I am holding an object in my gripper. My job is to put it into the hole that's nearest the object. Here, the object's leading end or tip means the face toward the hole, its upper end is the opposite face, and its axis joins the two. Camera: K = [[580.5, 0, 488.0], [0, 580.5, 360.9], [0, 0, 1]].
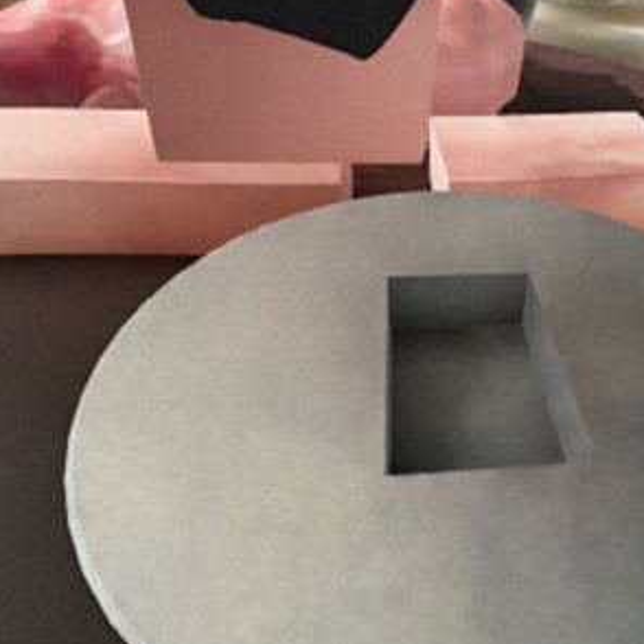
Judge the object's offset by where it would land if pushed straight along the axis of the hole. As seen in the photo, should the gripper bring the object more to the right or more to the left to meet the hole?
It should bring it more to the right.

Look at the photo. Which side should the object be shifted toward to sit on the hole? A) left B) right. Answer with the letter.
B

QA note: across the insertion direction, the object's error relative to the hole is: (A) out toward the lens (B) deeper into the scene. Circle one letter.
B

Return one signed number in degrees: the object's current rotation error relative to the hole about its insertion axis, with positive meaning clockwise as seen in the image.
-13

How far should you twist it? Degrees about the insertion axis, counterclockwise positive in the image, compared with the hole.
-13

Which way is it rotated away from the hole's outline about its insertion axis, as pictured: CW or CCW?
CCW

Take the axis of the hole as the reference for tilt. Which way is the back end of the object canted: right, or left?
It's canted right.

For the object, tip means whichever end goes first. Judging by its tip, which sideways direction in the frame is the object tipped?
Left

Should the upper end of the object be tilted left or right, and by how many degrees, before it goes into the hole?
Left, 7 degrees
